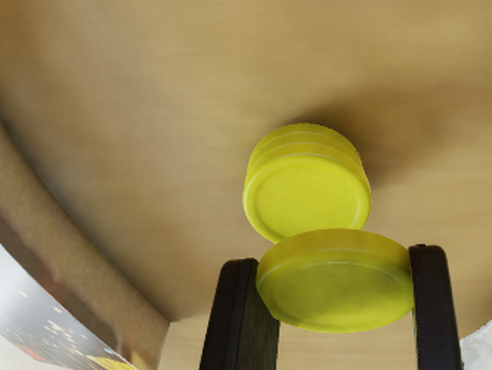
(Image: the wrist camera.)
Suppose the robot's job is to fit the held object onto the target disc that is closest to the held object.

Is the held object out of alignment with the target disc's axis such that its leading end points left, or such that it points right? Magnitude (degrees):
0°
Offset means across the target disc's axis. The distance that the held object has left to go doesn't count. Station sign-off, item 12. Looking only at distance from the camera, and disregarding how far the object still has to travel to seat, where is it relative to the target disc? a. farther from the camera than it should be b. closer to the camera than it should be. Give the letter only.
b
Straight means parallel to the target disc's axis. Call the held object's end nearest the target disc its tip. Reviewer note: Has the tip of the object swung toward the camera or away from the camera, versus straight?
The tip has swung 7° toward the camera.
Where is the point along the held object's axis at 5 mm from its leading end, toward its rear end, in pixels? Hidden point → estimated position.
(338, 298)
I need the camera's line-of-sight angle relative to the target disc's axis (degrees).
42°
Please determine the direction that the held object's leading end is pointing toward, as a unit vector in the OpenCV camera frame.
[0.01, -0.75, 0.66]
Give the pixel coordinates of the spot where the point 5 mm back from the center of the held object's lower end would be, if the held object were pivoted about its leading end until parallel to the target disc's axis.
(338, 297)
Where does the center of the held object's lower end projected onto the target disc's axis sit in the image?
(301, 284)
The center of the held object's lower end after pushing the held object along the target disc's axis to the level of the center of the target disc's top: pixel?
(337, 200)
